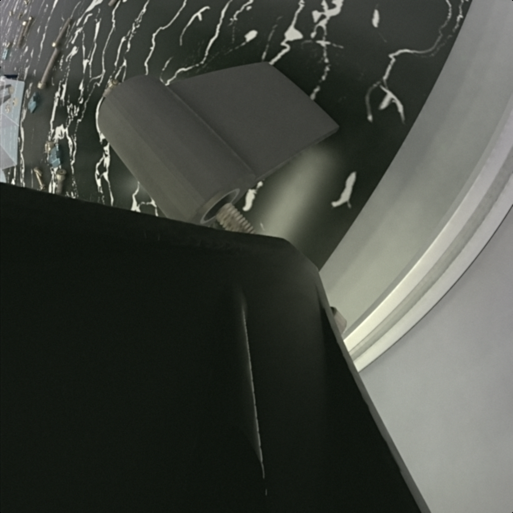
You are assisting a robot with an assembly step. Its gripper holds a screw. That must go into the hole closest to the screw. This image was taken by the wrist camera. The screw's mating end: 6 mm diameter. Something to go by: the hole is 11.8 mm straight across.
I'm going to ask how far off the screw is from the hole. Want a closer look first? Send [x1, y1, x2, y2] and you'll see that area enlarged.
[170, 160, 270, 260]
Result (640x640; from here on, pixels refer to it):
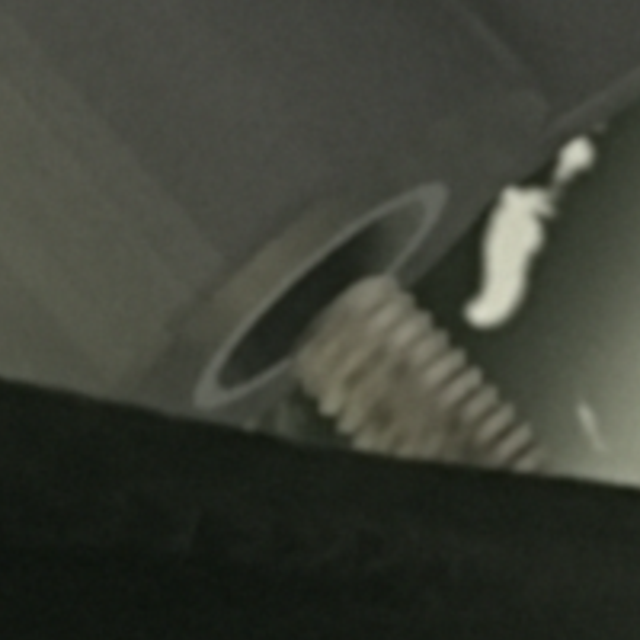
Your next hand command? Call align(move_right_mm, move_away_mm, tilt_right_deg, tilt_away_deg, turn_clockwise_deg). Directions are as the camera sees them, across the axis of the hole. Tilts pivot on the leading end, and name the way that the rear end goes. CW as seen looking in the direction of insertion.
align(0.2, 1.5, -1, -1, 0)
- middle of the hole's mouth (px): x=321, y=297
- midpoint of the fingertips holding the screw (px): x=625, y=624
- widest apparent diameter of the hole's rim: 277 px
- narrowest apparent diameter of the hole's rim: 58 px
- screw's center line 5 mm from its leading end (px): x=414, y=405
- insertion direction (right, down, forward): [-0.66, -0.75, -0.04]
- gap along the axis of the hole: 1.2 mm
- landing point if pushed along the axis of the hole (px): x=313, y=294
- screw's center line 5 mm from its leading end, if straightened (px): x=412, y=406
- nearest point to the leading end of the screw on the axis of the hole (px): x=340, y=319
